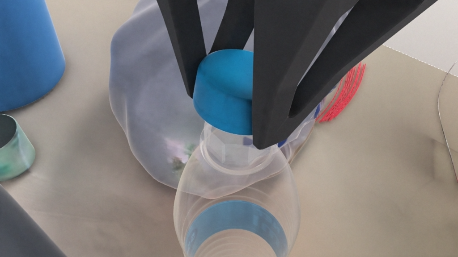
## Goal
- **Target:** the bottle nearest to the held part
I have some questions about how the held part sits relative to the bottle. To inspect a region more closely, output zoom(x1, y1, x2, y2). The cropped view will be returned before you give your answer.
zoom(140, 60, 270, 190)
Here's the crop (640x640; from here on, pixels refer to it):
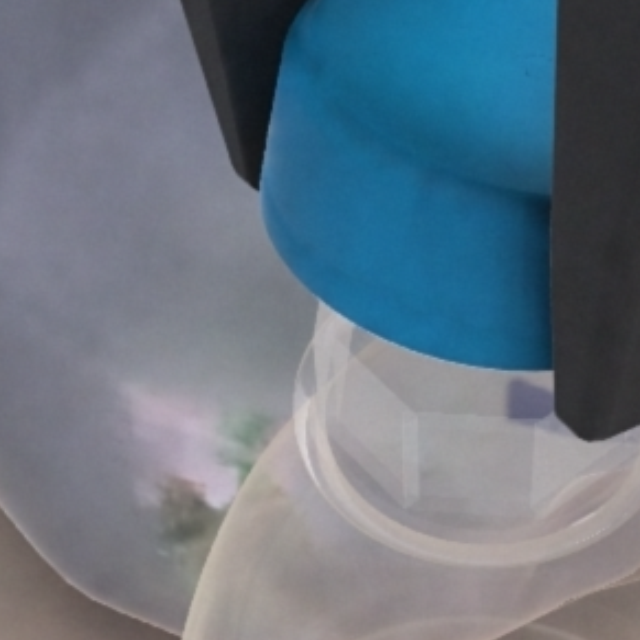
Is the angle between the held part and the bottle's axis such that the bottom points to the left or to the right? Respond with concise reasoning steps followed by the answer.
Bottom at [479, 222]
10 mm back along its center line: [507, 112]
If it were straight, that would be at [481, 124]
The difference has a component of 25.7 px to the right
At about 14.33 px/mm, that's 25.7 / 14.33 = 1.8 mm
Its top leans asin(1.8 / 10) = 10° that way, so its bottom points to the left
So: Left
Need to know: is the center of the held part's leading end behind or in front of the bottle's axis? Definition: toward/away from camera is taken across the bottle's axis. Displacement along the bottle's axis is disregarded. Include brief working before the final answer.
Bottom at [479, 222], bottle at [488, 297]
Gap along the axis ≈ 6.4 mm
Pushed straight on, it lands at [478, 280]
Its miss has a component of 17.3 px away from the viewer
Scale that way ≈ 9.91 px/mm
Offset = 17.3 / 9.91 = 1.7 mm
So: Behind
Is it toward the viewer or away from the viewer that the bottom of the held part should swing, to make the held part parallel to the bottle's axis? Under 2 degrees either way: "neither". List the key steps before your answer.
If it were straight, the held part would be seen about 43° from end-on
It's seen about 53° from end-on
Its top leans 53 - 43 = 10° away from the viewer, so its bottom points toward the viewer
So: Away
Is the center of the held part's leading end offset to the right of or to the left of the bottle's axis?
Left
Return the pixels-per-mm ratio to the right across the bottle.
13.2
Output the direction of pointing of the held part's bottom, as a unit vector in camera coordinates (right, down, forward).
[-0.18, 0.74, 0.65]
